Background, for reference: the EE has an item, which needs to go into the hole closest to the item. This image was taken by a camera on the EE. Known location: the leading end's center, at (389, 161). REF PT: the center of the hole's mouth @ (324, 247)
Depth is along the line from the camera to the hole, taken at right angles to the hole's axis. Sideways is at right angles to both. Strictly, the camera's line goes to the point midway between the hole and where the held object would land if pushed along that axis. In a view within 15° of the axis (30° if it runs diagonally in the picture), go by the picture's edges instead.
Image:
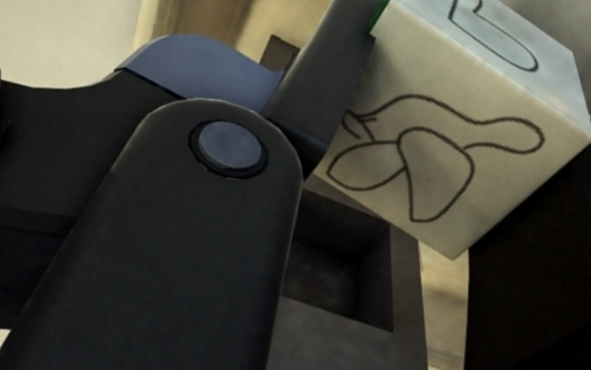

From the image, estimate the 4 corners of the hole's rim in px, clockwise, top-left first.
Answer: (264, 172), (391, 223), (393, 333), (232, 279)
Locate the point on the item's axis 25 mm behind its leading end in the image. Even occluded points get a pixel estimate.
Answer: (475, 52)
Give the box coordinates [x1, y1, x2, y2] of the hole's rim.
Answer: [232, 172, 393, 333]
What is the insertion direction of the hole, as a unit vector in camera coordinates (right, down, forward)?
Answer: [-0.46, 0.68, 0.57]
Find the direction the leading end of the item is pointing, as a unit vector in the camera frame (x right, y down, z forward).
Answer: [-0.48, 0.64, 0.60]
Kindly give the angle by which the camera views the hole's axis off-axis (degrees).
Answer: 46°
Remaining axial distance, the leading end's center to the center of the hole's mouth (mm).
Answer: 26.2 mm
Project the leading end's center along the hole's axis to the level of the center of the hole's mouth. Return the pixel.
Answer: (327, 247)
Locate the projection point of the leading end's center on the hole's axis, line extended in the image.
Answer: (385, 160)
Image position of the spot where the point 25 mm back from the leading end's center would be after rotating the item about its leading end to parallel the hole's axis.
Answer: (471, 46)
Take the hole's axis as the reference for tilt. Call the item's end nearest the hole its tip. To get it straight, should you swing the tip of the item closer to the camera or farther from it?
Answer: closer
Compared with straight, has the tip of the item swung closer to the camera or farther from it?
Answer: farther
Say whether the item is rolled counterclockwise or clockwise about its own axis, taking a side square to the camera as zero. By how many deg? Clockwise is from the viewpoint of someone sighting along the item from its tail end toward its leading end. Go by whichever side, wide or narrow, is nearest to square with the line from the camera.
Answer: counterclockwise, 10°
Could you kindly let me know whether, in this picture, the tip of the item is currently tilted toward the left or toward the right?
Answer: The tip is tilted toward the left.
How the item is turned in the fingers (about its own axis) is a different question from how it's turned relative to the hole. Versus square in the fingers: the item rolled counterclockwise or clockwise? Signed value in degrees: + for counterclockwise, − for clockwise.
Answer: -5
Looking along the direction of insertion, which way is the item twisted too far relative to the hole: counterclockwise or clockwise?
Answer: clockwise
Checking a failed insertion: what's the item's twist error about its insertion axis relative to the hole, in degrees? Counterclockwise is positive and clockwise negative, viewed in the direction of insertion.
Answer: -14°
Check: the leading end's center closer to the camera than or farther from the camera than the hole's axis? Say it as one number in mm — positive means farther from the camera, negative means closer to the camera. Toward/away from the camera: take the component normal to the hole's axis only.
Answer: +0.4
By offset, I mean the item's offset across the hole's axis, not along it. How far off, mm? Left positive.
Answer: -0.7 mm
